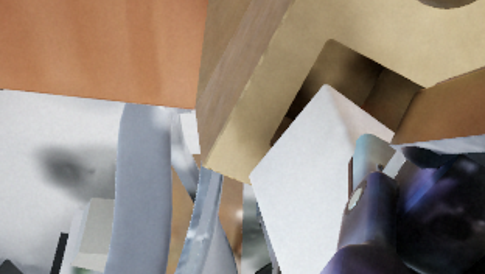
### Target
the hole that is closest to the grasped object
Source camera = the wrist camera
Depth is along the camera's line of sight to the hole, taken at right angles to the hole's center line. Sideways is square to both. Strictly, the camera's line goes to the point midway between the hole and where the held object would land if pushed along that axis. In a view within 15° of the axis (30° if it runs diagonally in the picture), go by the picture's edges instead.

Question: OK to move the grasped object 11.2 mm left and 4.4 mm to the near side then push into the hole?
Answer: No. That move goes the wrong way. Tilt the grasped object's back end 3 degrees right, pivoting on its leading end. Turn it 9 degrees counterclockwise, as seen from its back end. Shift the grasped object 11.2 mm right and 4.4 mm to the near side. Then slide it straight in.

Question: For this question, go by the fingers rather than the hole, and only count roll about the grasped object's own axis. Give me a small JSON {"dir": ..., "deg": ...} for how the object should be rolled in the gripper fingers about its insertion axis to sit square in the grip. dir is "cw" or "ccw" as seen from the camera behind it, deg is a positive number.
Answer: {"dir": "ccw", "deg": 8}

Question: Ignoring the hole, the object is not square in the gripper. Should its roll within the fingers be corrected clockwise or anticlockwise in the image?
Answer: Anticlockwise

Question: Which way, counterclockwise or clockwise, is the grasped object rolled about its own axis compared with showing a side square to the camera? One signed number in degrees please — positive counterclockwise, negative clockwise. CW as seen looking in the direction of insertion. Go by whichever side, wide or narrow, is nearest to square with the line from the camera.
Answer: 31
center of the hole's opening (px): [350, 117]
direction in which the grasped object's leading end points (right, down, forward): [-0.18, -0.42, 0.89]
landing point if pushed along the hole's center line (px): [325, 147]
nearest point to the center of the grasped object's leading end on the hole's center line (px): [358, 130]
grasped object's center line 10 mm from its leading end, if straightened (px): [341, 177]
